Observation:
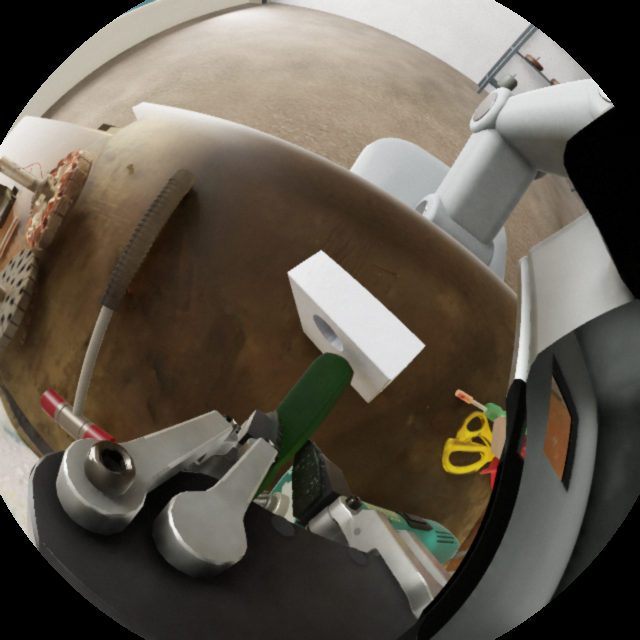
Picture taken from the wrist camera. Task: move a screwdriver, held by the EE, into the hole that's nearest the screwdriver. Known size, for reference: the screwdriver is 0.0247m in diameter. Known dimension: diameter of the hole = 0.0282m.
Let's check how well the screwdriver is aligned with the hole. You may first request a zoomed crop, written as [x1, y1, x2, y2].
[240, 300, 410, 470]
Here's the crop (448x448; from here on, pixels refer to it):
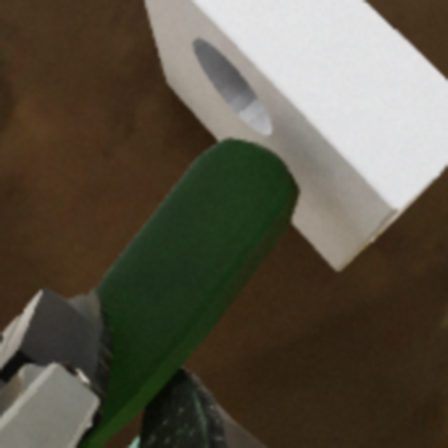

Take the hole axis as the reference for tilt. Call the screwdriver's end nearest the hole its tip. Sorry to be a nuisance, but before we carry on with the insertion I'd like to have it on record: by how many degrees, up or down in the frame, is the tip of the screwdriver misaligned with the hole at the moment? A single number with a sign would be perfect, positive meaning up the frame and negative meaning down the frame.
+11°

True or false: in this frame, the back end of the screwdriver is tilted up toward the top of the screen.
False

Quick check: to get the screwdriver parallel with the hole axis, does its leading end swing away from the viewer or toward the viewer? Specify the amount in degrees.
11 deg toward

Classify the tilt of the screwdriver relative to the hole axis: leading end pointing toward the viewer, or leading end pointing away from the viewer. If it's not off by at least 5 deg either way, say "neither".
Away

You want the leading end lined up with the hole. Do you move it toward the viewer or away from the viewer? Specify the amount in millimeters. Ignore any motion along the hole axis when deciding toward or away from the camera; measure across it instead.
Unclear from this view: somewhere between 1.0 mm away and 12.0 mm away. A closer look or another angle would help.

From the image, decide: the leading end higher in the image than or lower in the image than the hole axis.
Lower

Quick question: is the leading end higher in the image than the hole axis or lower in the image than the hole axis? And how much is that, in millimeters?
18.1 mm lower

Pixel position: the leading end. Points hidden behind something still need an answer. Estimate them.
(267, 160)

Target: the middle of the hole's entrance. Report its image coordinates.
(231, 87)

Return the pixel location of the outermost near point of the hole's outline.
(241, 74)

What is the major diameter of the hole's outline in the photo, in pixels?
122

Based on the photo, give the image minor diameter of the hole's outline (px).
29

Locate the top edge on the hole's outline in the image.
(192, 40)

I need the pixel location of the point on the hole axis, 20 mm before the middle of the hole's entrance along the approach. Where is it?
(163, 140)

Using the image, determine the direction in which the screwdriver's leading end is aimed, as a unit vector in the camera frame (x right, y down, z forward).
[0.60, -0.67, 0.44]

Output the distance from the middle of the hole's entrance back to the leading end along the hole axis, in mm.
5.5

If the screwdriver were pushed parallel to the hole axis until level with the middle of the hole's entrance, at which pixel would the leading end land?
(286, 145)
